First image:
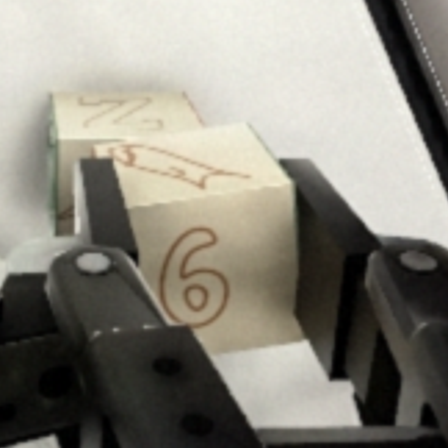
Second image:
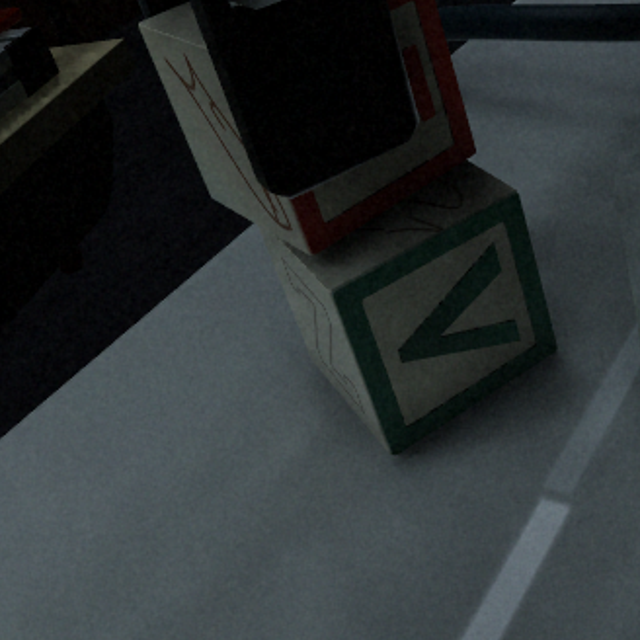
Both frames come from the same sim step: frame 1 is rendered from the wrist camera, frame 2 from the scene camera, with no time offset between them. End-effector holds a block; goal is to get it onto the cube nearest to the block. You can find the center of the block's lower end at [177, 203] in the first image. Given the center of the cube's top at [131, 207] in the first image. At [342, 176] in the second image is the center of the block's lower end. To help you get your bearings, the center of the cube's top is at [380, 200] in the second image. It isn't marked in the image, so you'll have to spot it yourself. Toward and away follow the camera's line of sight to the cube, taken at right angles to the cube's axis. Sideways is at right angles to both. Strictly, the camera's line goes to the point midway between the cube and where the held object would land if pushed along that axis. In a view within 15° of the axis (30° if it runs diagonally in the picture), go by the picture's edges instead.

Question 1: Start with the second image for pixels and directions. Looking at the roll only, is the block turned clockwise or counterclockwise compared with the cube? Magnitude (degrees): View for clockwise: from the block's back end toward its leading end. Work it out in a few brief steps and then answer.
Across its leading end, its midline runs from [257, 226] to [418, 131]
Matched to the cube, that would run from [250, 221] to [425, 135]
So it's rolled about 9° counterclockwise
Answer: 9 deg counterclockwise
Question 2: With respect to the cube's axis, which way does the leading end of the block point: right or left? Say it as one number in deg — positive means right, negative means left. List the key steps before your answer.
Leading end at [342, 176]
10 mm back along its center line: [322, 118]
If it were straight, that would be at [322, 118]
The difference has a component of 0.3 px left
At about 6.99 px/mm, that's 0.3 / 6.99 = 0.0 mm
Its back end leans asin(0.0 / 10) = 0° that way
Answer: 0
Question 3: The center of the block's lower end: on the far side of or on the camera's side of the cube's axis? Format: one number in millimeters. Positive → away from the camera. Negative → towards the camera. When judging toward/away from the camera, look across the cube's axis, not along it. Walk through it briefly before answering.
The second image: leading end at [342, 176], cube at [380, 200]
The first image: leading end at [177, 203], cube at [131, 207]
Let g be the gap along the axis, d the offset away from the second image's camera, and s the offset to the right in the second image
s ≈ -4.1 mm
In the second image it looks 5.3 mm out along the axis: 0.88 g + 0.48 d + 0.01 s = 5.3
In the first image it looks 8.8 mm across the axis (right is positive): 0.83 d - 0.56 s = 8.8
Solving: g = 1.8 mm, d = 7.8 mm
Answer: 7.8
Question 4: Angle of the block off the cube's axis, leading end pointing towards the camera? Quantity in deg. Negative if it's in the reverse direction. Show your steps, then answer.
Leading end at [342, 176]
10 mm back along its center line: [322, 118]
If it were straight, that would be at [322, 118]
The difference has a component of 0.1 px away from the camera
At about 2.7 px/mm, that's 0.1 / 2.7 = 0.0 mm
Its back end leans asin(0.0 / 10) = 0° that way
Answer: 0
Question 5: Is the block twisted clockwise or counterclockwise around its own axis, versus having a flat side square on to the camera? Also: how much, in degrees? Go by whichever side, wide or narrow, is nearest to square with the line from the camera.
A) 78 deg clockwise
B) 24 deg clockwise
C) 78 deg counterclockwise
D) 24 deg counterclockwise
D
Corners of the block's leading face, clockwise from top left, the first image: [90, 144], [248, 121], [260, 259], [109, 281]
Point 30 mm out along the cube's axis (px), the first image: [154, 284]
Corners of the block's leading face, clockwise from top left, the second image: [209, 198], [365, 112], [478, 153], [312, 258]
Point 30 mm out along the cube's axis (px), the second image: [318, 11]
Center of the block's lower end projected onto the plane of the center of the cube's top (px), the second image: [345, 185]
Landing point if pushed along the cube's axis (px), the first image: [175, 199]
